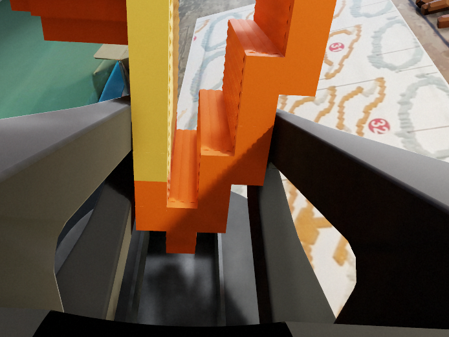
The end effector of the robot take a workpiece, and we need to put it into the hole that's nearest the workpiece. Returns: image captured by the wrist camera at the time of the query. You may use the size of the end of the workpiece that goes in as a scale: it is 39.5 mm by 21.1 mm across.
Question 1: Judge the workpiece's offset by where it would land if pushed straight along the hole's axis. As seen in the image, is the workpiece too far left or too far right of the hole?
Too far right
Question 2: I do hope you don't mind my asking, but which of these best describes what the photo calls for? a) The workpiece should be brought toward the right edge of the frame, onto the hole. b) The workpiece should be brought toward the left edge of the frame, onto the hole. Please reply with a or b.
b
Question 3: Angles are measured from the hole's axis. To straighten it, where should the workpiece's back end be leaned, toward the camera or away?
It should be leaned toward the camera.
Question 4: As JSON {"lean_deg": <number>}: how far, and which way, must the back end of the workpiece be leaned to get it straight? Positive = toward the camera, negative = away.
{"lean_deg": 7}
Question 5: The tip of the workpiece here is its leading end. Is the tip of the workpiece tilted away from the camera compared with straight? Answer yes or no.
no
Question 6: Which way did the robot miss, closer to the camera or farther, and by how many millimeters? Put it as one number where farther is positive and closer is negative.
+9.5 mm
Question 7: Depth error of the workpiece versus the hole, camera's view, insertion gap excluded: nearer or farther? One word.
farther
